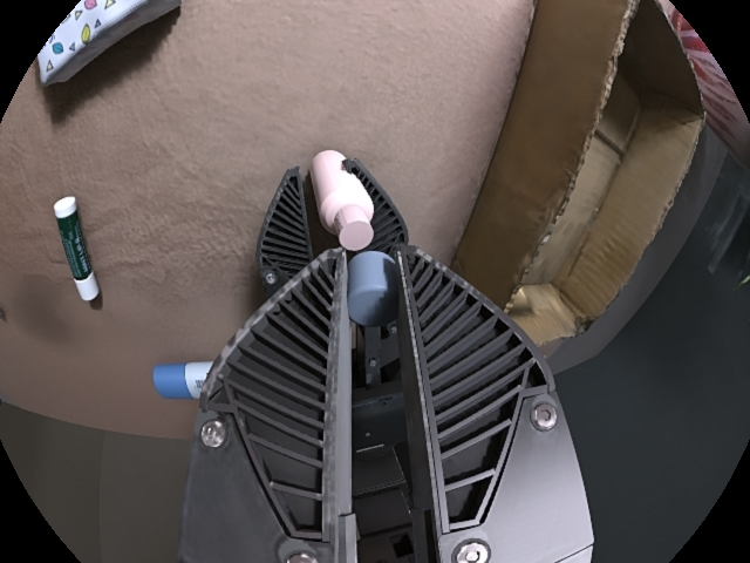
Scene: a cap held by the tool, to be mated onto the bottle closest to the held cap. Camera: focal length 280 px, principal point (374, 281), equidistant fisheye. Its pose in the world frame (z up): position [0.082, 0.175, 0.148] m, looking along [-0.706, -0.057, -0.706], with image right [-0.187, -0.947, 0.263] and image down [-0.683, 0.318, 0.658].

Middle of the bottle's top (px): (356, 236)
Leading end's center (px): (371, 271)
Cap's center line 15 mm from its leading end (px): (373, 309)
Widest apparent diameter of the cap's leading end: 52 px
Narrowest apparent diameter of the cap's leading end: 41 px
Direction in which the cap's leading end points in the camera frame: [-0.04, -0.66, 0.75]
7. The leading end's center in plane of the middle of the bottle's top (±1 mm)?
No
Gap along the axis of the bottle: 16.2 mm
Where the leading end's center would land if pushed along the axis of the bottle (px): (359, 240)
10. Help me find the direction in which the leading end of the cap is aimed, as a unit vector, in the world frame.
[-0.07, -0.21, -0.97]
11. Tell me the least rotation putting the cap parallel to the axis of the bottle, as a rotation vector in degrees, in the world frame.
[12, -4, 0]
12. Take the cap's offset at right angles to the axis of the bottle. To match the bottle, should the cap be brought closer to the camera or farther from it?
Closer
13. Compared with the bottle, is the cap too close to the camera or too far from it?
Too far
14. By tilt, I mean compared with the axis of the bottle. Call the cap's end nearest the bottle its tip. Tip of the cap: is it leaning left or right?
Right.
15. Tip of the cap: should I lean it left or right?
Left.
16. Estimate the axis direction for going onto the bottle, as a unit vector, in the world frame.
[0.00, 0.00, -1.00]
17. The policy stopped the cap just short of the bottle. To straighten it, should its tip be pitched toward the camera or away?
Its tip should be pitched toward the camera.
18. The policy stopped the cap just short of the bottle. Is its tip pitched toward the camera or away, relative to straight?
Its tip is pitched away from the camera.
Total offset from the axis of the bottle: 2.0 mm
